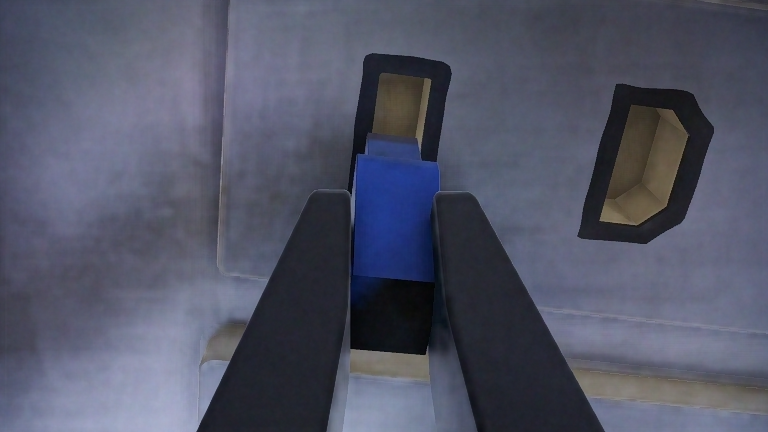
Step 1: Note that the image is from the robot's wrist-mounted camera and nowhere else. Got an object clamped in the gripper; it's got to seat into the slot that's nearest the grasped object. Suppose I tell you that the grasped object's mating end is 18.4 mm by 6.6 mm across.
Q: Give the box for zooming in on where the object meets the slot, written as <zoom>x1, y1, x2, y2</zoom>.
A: <zoom>160, 0, 570, 410</zoom>
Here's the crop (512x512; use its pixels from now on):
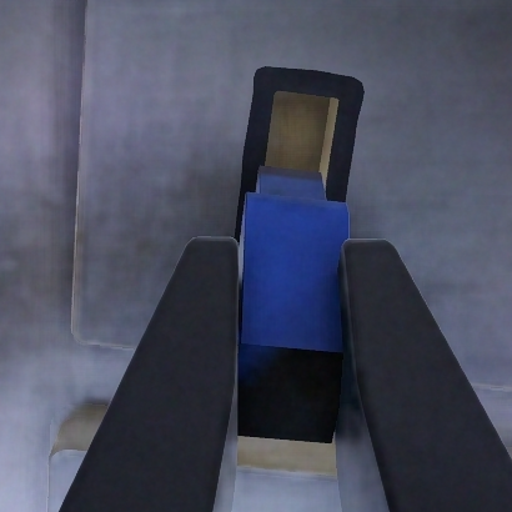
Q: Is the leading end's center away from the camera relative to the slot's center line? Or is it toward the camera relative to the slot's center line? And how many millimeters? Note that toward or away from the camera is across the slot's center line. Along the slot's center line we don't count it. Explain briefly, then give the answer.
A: Leading end at (279, 246), slot at (295, 177)
Gap along the axis ≈ 8.3 mm
Pushed straight in, it lands at (277, 220)
Its miss has a component of 41.4 px away from the camera
Scale that way ≈ 8.19 px/mm
Offset = 41.4 / 8.19 = 5.1 mm
Final answer: away, 5.1 mm
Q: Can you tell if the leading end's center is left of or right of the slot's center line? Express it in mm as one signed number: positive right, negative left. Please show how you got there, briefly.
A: Leading end at (279, 246), slot at (295, 177)
Gap along the axis ≈ 8.3 mm
Pushed straight in, it lands at (277, 220)
Its miss has a component of 20.6 px left
Scale that way ≈ 8.61 px/mm
Offset = 20.6 / 8.61 = 2.4 mm
Final answer: -2.4
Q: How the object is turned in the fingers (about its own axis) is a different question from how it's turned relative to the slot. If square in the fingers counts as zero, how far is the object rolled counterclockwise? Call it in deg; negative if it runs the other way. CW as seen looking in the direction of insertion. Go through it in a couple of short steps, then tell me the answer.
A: Across its leading end, its midline runs from (248, 243) to (309, 248)
Square in the fingers, that would run from (248, 245) to (309, 246)
So it's rolled about 6° clockwise
Final answer: -6
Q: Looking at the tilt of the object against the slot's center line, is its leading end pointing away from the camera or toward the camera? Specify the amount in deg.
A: toward, 8 degrees
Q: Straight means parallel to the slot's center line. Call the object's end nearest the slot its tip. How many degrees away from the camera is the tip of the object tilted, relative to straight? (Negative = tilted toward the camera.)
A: -8°
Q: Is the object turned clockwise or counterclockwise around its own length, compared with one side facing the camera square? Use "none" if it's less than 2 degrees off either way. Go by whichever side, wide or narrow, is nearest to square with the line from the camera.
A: clockwise
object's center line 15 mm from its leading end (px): (284, 323)
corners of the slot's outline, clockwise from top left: (273, 89), (340, 97), (315, 258), (252, 251)
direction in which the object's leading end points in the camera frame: [-0.03, -0.51, 0.86]
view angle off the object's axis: 29 degrees
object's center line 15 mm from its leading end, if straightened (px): (281, 304)
